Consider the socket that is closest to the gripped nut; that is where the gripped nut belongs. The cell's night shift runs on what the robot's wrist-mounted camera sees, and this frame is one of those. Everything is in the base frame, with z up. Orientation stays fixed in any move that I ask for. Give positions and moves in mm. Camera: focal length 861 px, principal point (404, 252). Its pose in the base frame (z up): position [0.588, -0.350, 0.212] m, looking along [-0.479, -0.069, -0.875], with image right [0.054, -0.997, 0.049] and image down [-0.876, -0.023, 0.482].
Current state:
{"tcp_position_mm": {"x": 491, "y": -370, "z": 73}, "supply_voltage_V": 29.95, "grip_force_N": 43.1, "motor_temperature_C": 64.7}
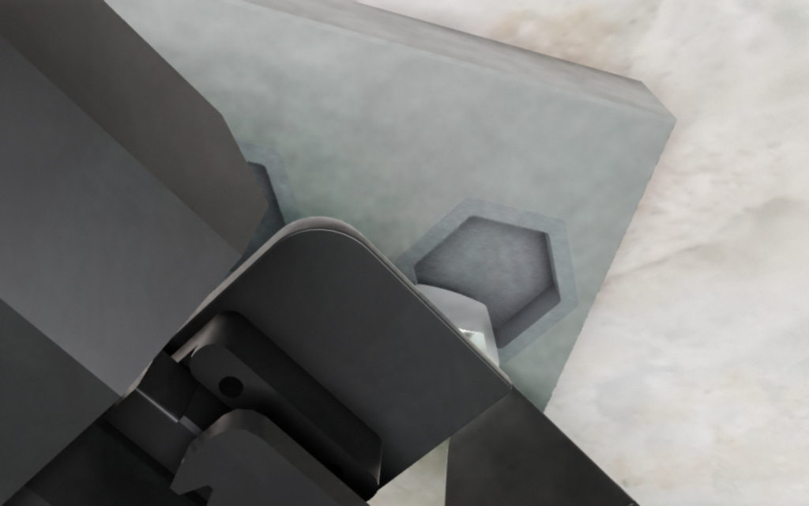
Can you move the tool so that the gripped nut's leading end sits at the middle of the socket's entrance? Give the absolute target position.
{"x": 501, "y": -380, "z": 69}
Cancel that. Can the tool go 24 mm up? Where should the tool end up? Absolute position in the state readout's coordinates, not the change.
{"x": 491, "y": -370, "z": 97}
